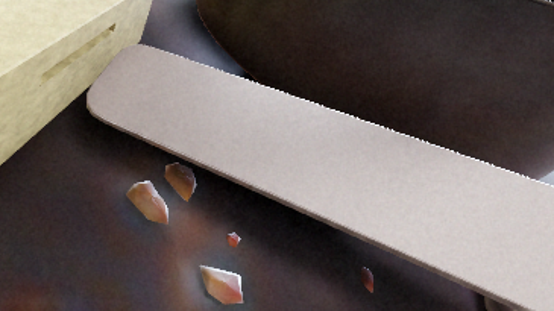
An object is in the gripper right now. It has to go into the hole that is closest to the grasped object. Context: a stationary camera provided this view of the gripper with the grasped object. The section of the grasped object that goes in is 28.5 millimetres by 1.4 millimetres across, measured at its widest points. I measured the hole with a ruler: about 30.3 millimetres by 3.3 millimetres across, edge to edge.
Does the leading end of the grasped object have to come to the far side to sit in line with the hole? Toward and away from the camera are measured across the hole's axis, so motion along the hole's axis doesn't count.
no

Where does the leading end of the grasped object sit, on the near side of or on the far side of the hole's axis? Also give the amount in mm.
far side, 5 mm

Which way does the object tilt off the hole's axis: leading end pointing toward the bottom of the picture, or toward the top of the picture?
down

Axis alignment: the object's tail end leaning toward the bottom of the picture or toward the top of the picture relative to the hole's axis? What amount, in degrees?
up, 7°

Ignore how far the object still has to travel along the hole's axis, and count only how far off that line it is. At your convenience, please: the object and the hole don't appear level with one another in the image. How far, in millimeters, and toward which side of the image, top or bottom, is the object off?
Toward the bottom, 2 mm

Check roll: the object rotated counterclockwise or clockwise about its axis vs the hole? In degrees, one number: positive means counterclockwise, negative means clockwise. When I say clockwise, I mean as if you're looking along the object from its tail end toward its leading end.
8

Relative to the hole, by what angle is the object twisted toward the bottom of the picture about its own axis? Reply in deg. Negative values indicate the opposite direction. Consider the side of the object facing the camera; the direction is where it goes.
8

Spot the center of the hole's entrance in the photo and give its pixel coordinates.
(83, 49)

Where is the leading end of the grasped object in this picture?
(104, 69)

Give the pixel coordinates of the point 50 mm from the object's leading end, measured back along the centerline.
(312, 151)

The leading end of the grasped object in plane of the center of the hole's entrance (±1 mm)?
no

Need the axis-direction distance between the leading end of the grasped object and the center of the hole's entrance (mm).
6 mm

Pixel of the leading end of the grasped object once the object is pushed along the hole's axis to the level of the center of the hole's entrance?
(86, 59)

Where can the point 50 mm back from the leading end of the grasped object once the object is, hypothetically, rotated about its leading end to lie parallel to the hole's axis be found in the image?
(300, 177)

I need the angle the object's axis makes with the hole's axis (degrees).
7°
